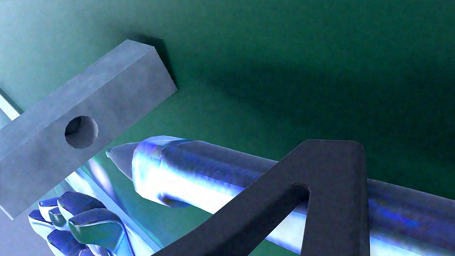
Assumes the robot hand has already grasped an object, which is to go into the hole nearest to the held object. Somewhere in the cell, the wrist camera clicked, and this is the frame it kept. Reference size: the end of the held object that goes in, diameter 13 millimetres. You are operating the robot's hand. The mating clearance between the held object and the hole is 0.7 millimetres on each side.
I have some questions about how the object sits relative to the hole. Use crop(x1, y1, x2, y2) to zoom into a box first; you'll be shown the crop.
crop(10, 76, 190, 256)
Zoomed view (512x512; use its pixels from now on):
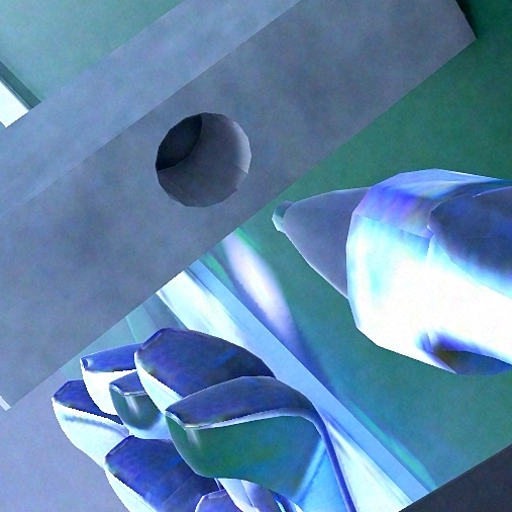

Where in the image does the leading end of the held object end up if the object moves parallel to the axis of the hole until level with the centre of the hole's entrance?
(216, 168)

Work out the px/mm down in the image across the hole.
6.5

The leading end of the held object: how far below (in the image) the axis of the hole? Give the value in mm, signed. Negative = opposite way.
1.6

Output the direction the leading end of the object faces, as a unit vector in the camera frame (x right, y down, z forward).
[-0.66, -0.12, 0.74]

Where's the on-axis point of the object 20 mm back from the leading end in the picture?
(359, 239)

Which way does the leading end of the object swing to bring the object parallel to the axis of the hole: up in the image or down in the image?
Up

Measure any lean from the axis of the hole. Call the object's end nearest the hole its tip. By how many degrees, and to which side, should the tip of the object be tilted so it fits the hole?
6° to the right

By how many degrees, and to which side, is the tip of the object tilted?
6° to the left

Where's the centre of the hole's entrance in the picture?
(204, 160)

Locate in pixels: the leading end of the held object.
(281, 214)
